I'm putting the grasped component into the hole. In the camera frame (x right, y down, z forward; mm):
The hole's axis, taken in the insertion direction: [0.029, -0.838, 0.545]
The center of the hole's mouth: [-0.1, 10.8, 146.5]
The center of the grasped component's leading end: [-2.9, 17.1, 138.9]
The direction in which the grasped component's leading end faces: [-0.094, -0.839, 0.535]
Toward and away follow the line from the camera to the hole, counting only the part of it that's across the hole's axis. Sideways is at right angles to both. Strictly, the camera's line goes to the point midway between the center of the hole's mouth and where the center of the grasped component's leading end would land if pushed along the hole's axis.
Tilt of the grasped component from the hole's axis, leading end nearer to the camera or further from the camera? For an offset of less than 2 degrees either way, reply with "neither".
neither

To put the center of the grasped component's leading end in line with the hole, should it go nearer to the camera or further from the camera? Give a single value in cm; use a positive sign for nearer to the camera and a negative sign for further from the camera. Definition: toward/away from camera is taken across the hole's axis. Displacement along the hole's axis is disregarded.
-0.29

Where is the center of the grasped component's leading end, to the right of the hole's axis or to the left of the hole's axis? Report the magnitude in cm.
Left, 0.26 cm

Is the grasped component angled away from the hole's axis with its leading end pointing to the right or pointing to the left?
Left
